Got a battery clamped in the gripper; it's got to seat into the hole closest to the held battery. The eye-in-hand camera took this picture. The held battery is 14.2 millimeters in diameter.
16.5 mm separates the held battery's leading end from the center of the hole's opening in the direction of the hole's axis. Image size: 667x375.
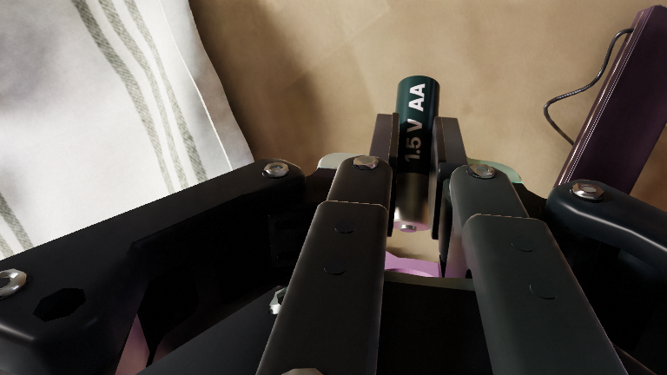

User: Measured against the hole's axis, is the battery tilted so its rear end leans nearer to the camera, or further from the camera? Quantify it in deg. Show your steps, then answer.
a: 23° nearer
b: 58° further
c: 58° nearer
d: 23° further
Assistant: If it were straight, the battery would be seen about 78° from end-on
It's seen about 101° from end-on
Its rear end leans 101 - 78 = 23° further from the camera, so its leading end points nearer to the camera
=> d

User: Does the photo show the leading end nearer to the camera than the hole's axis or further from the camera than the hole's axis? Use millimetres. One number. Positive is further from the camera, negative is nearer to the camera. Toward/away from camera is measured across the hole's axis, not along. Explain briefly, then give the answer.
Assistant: Leading end at (407, 230), hole at (406, 278)
Gap along the axis ≈ 16.5 mm
Pushed straight in, it lands at (404, 283)
Its miss has a component of 5.2 px nearer to the camera
Scale that way ≈ 1.04 px/mm
Offset = 5.2 / 1.04 = 5.0 mm
=> -5.0

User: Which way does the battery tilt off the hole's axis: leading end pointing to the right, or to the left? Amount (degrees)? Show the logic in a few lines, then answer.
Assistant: Leading end at (407, 230)
50 mm back along its center line: (418, 85)
If it were straight, that would be at (418, 62)
The difference has a component of 1.4 px to the right
At about 3.24 px/mm, that's 1.4 / 3.24 = 0.4 mm
Its rear end leans asin(0.4 / 50) = 0° that way
=> 0°

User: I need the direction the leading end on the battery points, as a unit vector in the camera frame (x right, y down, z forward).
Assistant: [-0.12, 0.95, -0.28]
